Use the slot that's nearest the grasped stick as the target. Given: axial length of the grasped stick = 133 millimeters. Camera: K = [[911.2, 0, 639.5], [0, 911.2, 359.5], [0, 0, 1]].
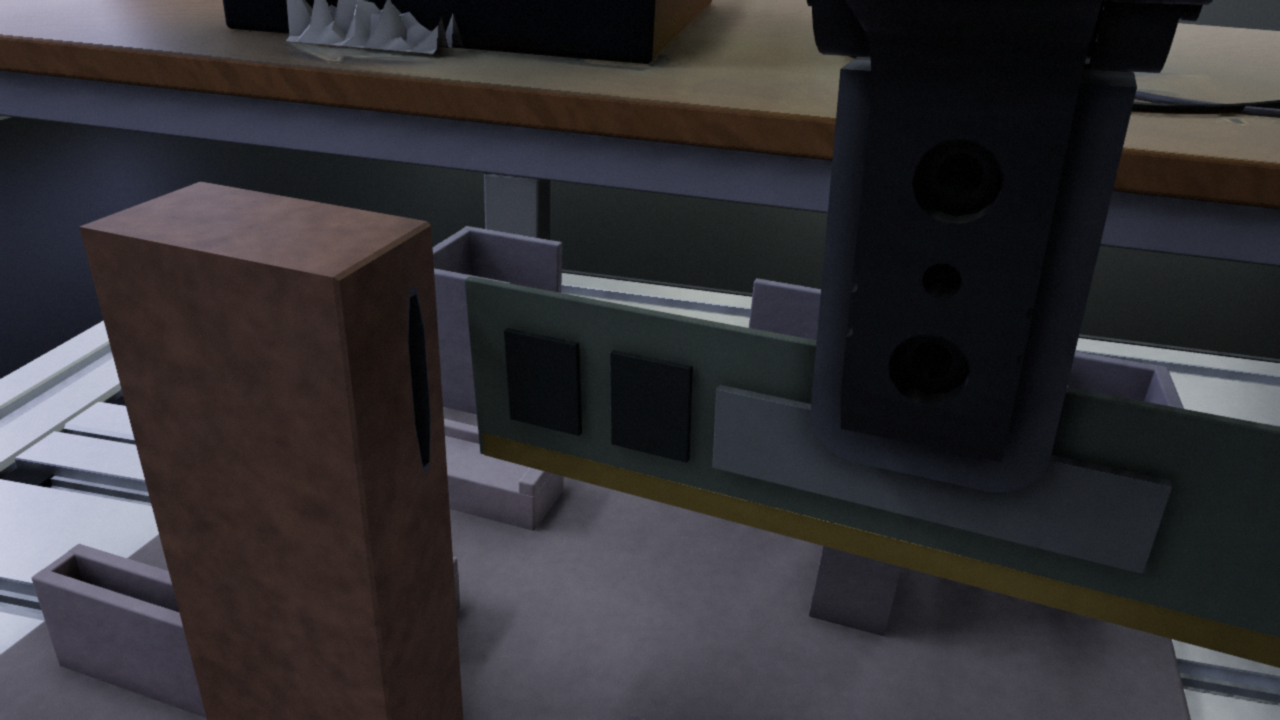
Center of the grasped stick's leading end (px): (474, 368)
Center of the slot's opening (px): (420, 384)
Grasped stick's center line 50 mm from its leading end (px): (865, 458)
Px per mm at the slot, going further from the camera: 3.7
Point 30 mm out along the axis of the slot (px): (632, 433)
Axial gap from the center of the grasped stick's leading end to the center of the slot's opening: 8 mm
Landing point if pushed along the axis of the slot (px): (417, 356)
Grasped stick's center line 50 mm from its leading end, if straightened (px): (868, 455)

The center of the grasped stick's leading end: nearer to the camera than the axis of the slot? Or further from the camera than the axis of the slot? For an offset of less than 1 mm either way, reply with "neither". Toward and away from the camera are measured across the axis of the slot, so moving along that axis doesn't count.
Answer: Nearer

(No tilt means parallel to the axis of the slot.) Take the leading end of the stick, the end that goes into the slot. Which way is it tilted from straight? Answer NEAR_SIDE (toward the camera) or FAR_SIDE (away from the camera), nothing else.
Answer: FAR_SIDE
